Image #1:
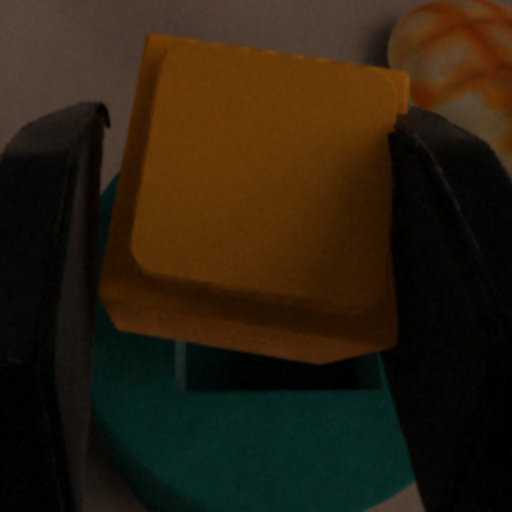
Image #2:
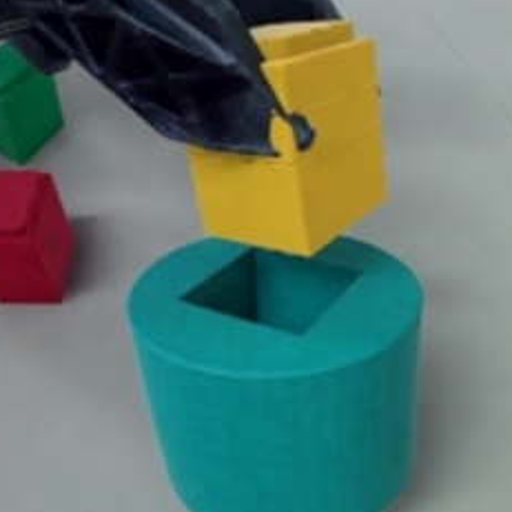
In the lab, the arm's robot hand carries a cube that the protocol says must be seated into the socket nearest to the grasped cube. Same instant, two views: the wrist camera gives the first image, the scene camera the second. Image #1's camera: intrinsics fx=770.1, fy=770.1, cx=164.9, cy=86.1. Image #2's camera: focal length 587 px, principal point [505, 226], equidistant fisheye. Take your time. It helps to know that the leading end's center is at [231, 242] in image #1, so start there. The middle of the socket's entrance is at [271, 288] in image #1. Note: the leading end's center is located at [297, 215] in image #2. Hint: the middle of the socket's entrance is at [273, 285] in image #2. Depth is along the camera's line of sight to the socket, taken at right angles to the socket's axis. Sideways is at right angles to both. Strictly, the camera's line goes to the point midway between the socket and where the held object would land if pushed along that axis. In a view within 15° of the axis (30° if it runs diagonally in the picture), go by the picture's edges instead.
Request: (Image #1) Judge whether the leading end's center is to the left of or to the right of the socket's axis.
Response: Left
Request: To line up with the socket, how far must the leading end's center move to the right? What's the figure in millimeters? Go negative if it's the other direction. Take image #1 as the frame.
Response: 6.4
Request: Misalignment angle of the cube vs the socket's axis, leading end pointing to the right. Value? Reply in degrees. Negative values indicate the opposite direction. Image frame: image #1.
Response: -6
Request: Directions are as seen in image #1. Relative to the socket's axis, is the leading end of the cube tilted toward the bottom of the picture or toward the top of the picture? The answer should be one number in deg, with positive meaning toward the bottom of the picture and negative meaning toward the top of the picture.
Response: -7
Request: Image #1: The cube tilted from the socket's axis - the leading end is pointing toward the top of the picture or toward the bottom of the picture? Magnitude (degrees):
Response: Up, 7 degrees
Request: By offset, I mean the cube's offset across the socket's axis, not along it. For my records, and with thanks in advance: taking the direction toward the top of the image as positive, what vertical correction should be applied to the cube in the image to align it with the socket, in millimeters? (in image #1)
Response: -3.2 mm
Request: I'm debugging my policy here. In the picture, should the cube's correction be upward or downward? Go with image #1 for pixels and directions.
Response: Downward
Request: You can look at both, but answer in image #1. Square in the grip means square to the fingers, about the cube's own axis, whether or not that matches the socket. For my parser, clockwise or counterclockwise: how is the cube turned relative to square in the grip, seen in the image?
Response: clockwise
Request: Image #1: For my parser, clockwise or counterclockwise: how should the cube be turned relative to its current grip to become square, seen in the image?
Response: counterclockwise
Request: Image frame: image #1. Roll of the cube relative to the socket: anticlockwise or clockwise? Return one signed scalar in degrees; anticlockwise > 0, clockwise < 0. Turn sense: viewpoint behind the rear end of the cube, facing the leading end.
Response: -9
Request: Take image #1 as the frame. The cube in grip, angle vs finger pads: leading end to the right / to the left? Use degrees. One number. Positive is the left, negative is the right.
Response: 0
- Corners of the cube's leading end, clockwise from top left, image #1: [149, 132], [340, 162], [324, 365], [114, 329]
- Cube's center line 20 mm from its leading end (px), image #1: [245, 214]
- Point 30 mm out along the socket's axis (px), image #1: [277, 233]
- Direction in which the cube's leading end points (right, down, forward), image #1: [-0.01, 0.38, 0.93]
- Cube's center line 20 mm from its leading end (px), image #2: [284, 132]
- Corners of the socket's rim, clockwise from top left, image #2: [176, 299], [253, 246], [364, 271], [302, 336]
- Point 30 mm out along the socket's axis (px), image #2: [270, 162]
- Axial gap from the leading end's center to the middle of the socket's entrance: 15.9 mm
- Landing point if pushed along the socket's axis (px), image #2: [298, 277]
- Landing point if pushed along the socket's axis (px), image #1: [233, 270]
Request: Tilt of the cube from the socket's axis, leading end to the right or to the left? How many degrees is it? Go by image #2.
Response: Right, 9 degrees
